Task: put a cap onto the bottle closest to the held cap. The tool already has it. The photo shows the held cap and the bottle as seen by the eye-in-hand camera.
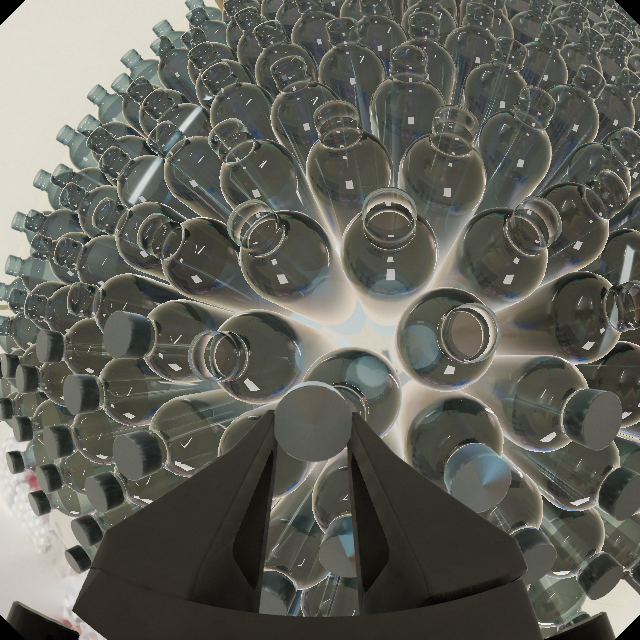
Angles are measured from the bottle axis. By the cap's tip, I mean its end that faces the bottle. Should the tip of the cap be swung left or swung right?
It should be swung right.
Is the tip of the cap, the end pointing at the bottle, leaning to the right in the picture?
No
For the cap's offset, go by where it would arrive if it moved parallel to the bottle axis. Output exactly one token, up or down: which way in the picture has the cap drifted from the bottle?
up
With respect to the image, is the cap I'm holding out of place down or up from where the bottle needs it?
up
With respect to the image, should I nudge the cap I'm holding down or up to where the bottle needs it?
down
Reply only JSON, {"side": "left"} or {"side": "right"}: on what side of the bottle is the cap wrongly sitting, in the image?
{"side": "left"}
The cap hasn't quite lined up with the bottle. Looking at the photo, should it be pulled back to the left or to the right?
It should be pulled back to the right.
